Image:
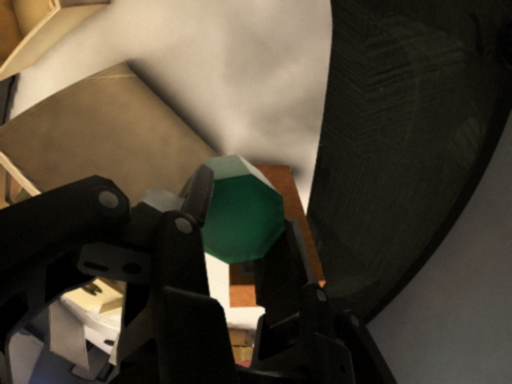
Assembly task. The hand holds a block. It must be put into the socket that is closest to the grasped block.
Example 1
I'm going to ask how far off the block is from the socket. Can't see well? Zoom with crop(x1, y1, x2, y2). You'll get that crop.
crop(120, 60, 400, 340)
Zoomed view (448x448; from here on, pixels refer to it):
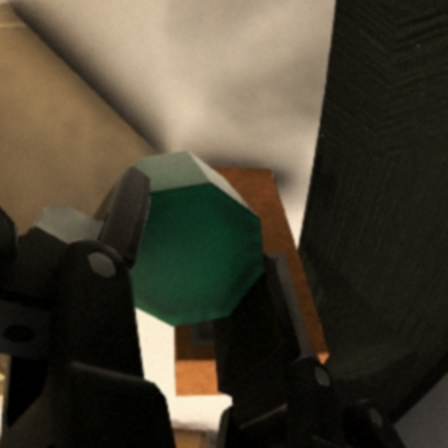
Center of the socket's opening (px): (243, 294)
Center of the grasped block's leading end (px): (190, 285)
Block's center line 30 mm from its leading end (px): (176, 193)
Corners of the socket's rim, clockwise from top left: (193, 258), (280, 257), (300, 334), (198, 339)
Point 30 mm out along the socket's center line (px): (255, 240)
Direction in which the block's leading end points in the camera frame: [0.10, 0.93, 0.36]
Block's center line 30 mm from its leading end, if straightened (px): (195, 210)
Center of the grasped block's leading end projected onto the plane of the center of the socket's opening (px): (187, 335)
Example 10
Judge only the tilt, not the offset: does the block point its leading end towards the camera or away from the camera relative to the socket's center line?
Towards
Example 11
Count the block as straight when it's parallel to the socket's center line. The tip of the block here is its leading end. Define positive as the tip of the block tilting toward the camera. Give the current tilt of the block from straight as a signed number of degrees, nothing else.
17
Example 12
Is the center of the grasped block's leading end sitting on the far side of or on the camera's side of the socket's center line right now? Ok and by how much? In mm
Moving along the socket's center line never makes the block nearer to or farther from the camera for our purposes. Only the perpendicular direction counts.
Camera's side, 23.2 mm
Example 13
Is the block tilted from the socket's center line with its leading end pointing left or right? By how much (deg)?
Right, 12°
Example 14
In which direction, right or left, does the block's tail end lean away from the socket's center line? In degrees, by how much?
Left, 12°
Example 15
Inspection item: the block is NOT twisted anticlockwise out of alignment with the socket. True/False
False
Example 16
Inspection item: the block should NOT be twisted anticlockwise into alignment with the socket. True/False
True
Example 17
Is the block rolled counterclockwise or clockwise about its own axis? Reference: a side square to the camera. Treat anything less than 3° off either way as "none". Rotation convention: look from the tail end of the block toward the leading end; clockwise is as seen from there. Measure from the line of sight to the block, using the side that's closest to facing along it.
Counterclockwise
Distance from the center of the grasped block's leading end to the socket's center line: 29.9 mm
